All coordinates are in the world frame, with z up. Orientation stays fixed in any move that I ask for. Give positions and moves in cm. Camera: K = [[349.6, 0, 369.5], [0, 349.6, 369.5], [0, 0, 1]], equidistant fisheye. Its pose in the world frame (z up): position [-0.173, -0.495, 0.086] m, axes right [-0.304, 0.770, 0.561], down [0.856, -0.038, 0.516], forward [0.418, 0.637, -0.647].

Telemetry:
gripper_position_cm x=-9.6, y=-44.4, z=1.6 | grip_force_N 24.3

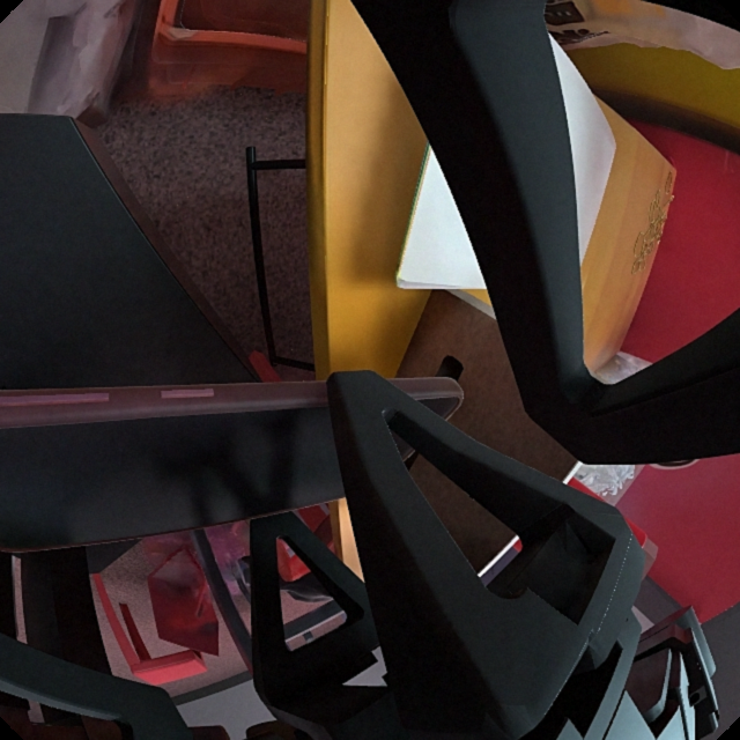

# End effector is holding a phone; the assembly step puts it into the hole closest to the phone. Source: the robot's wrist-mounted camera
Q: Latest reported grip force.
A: 24.3 N
